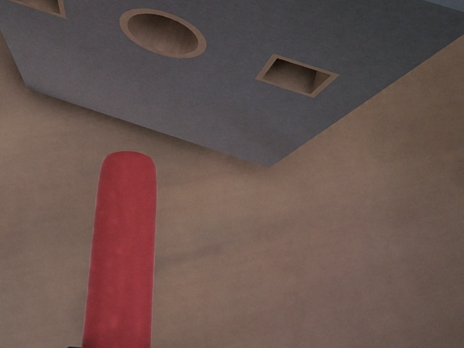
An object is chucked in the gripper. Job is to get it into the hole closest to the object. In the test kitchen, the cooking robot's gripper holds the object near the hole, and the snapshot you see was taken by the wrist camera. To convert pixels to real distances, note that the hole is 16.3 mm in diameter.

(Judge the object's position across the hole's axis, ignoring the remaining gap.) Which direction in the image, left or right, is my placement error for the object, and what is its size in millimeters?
Right, 2.0 mm

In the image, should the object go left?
Yes

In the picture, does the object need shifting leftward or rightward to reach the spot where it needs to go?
It needs shifting leftward.

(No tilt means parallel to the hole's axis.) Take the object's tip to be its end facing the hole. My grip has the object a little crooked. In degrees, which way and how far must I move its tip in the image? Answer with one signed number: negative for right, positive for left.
-14°

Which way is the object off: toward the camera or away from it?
Away from the camera, 5.8 mm.

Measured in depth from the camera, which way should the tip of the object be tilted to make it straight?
Toward the camera
